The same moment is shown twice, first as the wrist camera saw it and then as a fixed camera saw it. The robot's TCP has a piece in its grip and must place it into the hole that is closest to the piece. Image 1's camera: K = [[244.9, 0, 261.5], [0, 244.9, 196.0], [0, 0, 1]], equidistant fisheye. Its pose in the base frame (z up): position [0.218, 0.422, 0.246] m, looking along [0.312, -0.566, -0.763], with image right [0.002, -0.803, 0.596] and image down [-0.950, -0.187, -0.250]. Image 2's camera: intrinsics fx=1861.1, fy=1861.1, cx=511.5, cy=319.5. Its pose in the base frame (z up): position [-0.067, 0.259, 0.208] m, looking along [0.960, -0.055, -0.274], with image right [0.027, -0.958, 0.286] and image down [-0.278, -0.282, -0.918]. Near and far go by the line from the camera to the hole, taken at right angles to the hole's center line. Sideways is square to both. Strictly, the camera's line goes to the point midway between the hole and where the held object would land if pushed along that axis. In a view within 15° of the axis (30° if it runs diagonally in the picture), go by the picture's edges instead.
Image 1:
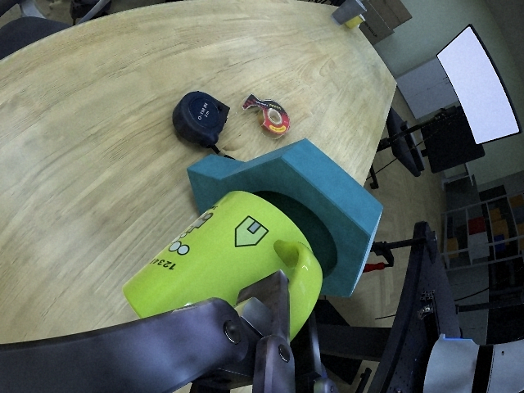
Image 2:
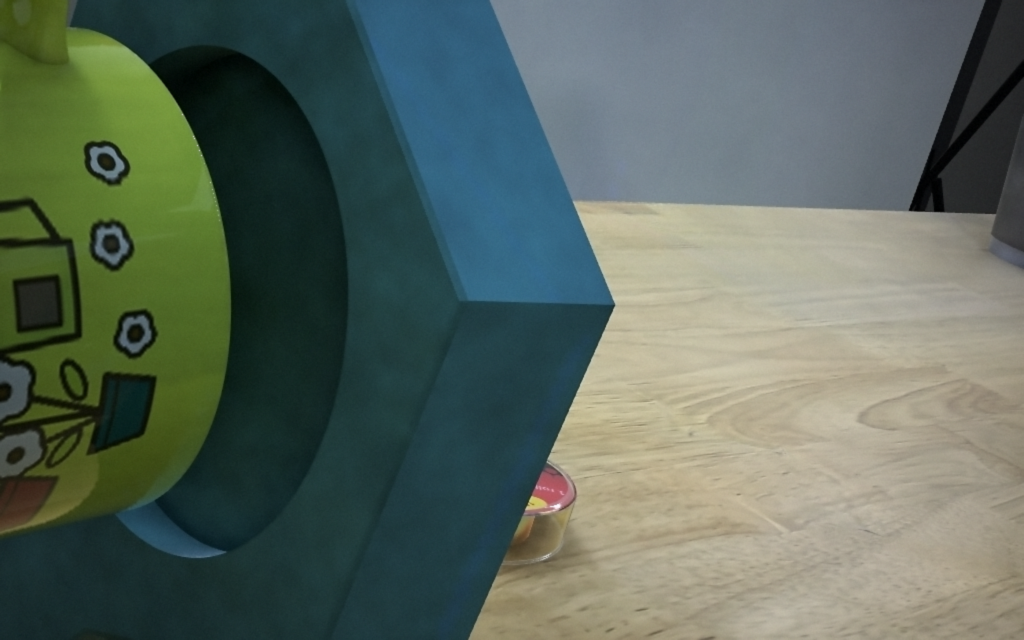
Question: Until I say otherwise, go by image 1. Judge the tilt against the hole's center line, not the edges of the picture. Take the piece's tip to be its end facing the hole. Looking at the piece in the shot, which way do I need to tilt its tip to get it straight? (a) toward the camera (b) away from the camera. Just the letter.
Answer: b

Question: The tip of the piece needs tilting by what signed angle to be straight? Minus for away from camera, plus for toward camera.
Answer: -7.6°

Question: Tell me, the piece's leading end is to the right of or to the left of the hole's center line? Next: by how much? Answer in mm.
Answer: Left, 12.2 mm

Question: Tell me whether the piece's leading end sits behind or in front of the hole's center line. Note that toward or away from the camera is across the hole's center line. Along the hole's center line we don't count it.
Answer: In front

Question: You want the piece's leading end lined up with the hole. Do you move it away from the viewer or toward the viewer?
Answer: Away
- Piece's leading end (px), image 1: [265, 236]
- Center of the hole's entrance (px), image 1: [284, 240]
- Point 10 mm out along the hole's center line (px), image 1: [276, 248]
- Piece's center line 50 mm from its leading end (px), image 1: [218, 287]
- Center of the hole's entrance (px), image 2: [186, 301]
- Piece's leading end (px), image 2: [88, 271]
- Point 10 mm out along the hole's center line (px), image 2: [137, 300]
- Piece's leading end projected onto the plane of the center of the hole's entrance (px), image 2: [147, 273]
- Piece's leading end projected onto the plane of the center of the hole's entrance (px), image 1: [274, 227]

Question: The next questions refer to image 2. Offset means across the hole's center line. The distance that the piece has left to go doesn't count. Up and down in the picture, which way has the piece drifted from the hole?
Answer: Up

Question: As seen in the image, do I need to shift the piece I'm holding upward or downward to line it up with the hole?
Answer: downward

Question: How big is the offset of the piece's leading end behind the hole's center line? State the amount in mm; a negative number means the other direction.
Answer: 12.4

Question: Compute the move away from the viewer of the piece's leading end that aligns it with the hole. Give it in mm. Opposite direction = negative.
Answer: -12.4
